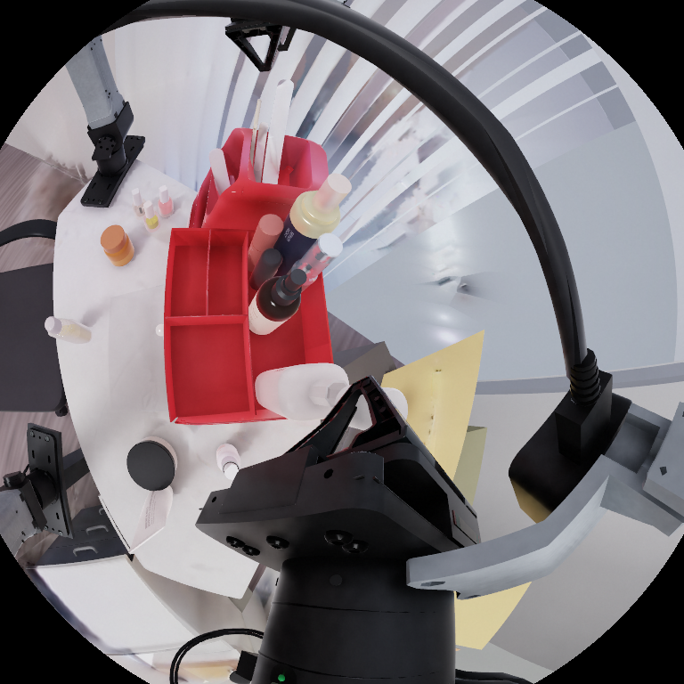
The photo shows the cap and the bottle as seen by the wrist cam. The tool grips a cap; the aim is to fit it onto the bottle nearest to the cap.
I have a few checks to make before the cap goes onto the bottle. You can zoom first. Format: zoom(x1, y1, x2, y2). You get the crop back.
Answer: zoom(280, 360, 380, 460)
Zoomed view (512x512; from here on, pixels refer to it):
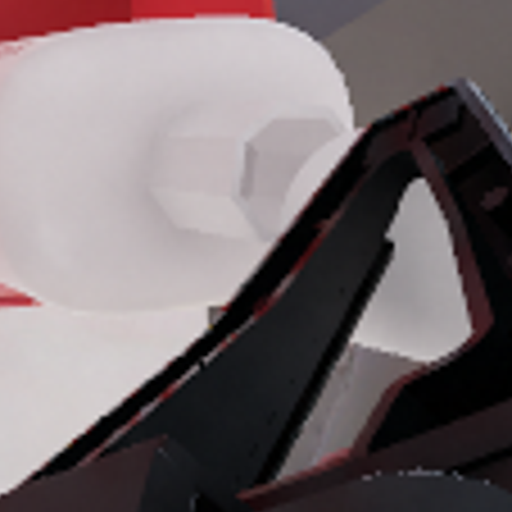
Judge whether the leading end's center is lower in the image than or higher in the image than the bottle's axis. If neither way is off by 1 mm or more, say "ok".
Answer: Lower
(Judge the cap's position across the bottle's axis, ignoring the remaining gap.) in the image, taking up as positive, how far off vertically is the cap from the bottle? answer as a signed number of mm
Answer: -6.8 mm
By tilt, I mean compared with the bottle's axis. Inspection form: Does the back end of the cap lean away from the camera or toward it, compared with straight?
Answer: The back end leans 6° away from the camera.
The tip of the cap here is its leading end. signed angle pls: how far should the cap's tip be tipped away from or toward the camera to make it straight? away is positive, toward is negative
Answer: +6°
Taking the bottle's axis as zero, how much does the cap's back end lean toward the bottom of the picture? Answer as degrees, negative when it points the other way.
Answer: 1
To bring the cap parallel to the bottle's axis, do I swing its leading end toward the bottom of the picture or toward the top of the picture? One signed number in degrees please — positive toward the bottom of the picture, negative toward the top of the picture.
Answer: 1
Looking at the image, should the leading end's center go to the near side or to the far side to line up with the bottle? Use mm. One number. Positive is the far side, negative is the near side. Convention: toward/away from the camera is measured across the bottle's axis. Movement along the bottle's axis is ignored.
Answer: 0.6
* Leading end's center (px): (368, 235)
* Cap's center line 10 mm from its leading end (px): (418, 244)
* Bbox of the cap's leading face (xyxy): [277, 128, 451, 341]
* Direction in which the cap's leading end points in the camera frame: [-0.55, 0.09, 0.83]
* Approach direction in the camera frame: [-0.46, 0.13, 0.88]
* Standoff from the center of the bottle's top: 21.8 mm
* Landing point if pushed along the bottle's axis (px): (289, 223)
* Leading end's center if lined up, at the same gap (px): (378, 180)
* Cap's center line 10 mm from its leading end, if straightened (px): (411, 241)
